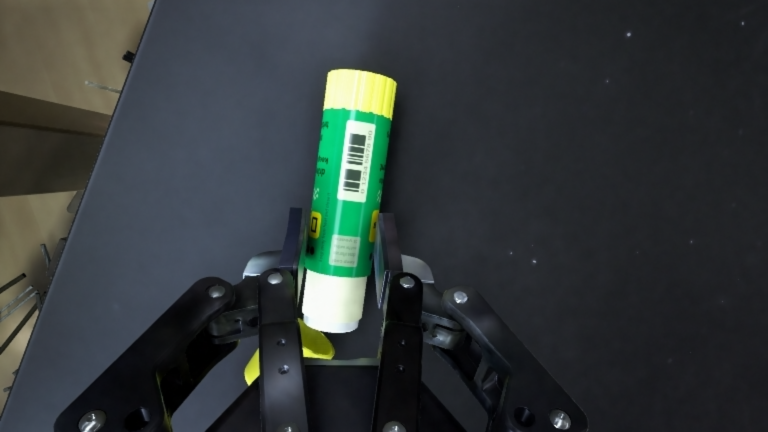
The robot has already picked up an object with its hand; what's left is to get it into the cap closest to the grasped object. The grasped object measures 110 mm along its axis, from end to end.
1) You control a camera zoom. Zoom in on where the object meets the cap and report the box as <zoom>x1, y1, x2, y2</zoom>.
<zoom>180, 42, 570, 432</zoom>
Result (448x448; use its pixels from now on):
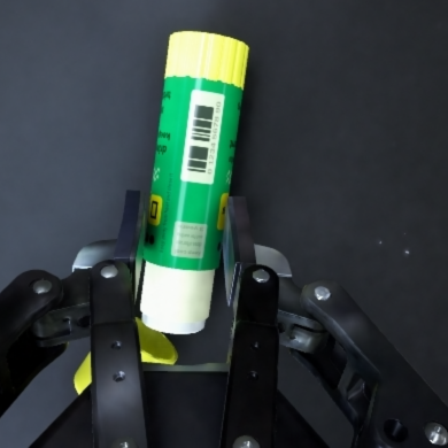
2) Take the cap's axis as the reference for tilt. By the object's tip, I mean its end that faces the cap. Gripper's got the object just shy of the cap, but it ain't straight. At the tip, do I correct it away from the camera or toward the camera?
Toward
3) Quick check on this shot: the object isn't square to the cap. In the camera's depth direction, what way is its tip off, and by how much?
Away from the camera, 3.4°
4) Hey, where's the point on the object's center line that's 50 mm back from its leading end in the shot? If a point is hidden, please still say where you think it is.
(189, 198)
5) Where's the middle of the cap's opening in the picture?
(146, 336)
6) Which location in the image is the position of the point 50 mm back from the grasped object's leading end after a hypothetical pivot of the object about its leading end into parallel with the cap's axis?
(245, 219)
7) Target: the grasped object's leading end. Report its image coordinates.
(173, 323)
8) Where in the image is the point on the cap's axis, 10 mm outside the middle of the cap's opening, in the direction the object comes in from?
(160, 316)
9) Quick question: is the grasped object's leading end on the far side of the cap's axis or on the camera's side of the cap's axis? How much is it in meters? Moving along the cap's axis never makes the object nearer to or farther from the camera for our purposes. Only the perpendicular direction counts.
camera's side, 0.004 m
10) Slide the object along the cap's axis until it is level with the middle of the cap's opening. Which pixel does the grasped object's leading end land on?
(156, 347)
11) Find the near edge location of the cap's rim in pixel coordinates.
(138, 347)
